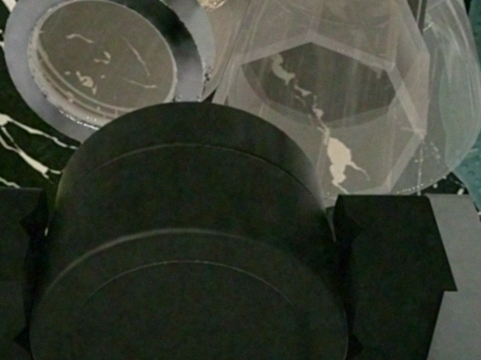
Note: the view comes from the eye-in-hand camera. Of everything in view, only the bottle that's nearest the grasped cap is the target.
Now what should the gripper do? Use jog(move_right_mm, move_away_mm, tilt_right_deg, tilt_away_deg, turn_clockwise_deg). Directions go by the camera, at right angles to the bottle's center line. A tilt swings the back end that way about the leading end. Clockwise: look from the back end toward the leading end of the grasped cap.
jog(12.4, -5.2, -12, 4, 0)
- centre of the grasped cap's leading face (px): [189, 209]
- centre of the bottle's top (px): [312, 126]
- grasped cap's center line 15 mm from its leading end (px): [188, 295]
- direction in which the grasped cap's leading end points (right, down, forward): [0.04, -0.57, 0.82]
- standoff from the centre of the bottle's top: 16.7 mm
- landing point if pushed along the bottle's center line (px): [216, 132]
